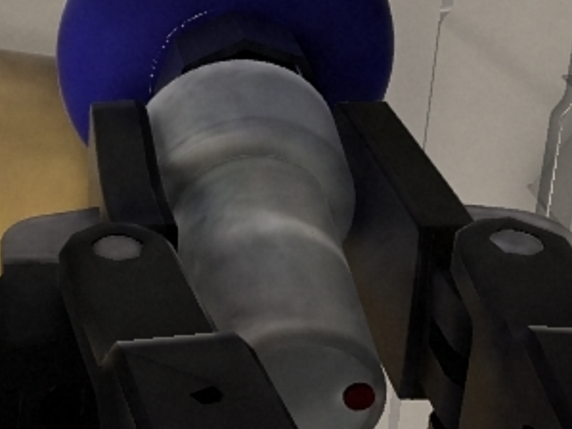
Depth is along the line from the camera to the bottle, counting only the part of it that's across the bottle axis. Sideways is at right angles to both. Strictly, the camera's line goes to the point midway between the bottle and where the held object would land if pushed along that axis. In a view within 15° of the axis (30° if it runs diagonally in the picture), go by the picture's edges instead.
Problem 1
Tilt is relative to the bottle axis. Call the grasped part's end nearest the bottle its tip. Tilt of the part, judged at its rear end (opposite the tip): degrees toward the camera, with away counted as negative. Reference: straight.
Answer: -8°

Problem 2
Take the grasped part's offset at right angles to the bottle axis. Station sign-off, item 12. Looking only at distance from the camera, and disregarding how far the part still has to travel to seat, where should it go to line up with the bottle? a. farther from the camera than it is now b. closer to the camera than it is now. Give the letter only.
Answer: b

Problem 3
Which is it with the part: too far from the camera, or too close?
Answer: Too far from the camera, 2.6 mm.

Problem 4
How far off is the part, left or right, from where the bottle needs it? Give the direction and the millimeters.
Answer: 3.3 mm left
